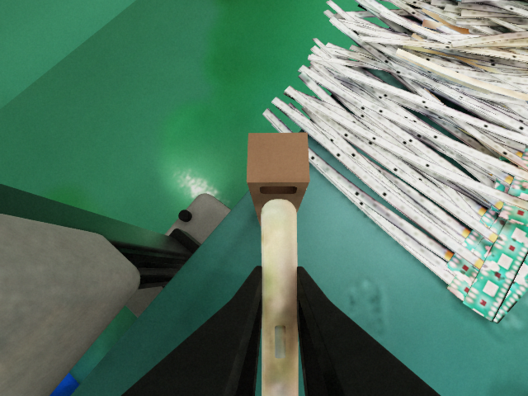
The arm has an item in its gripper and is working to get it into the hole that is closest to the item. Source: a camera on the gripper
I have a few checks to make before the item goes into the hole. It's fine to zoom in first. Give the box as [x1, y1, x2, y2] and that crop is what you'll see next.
[160, 150, 400, 390]
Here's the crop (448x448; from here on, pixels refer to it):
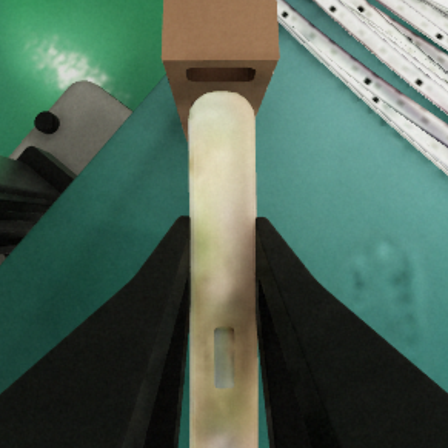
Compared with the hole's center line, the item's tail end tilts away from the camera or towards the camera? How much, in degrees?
15° away
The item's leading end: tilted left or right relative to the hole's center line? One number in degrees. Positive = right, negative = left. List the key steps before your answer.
Leading end at (221, 91)
50 mm back along its center line: (222, 288)
If it were straight, that would be at (222, 304)
The difference has a component of 0.1 px left
At about 4.19 px/mm, that's 0.1 / 4.19 = 0.0 mm
Its tail end leans asin(0.0 / 50) = 0° that way
Final answer: 0
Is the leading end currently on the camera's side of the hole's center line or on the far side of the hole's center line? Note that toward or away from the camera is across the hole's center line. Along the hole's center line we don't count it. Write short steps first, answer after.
Leading end at (221, 91), hole at (220, 75)
Gap along the axis ≈ 6.4 mm
Pushed straight in, it lands at (221, 68)
Its miss has a component of 6.5 px towards the camera
Scale that way ≈ 1.25 px/mm
Offset = 6.5 / 1.25 = 5.2 mm
Final answer: Camera's side
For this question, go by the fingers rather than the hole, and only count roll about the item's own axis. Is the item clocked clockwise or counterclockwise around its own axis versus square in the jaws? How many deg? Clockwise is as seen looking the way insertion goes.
2° clockwise
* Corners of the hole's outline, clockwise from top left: (184, 67), (257, 67), (253, 81), (187, 81)
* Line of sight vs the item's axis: 88°
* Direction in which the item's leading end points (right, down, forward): [0.00, -1.00, 0.05]
